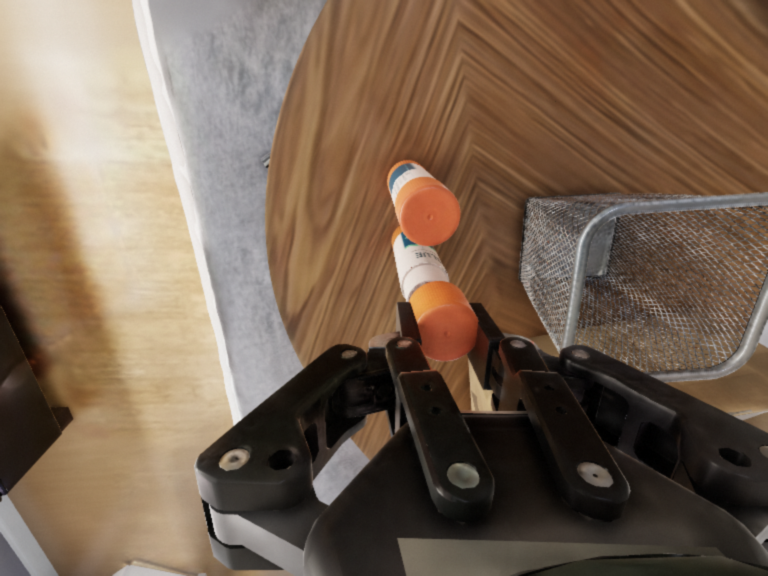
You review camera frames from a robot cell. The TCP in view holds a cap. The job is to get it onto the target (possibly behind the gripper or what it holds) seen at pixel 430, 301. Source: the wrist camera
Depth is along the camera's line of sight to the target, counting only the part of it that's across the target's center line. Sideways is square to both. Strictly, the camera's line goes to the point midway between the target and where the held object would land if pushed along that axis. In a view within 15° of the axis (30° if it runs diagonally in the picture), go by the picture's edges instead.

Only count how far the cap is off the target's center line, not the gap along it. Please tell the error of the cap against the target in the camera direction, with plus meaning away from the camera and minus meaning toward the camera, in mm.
-2.4 mm
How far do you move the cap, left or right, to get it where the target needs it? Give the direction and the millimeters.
1.7 mm left
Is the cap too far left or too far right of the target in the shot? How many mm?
Right, 1.7 mm
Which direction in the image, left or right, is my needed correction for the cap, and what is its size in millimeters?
Left, 1.7 mm
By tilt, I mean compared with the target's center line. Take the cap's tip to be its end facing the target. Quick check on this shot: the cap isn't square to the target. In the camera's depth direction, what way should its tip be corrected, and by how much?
Toward the camera, 3°
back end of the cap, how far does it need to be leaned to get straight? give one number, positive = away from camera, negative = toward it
+3°
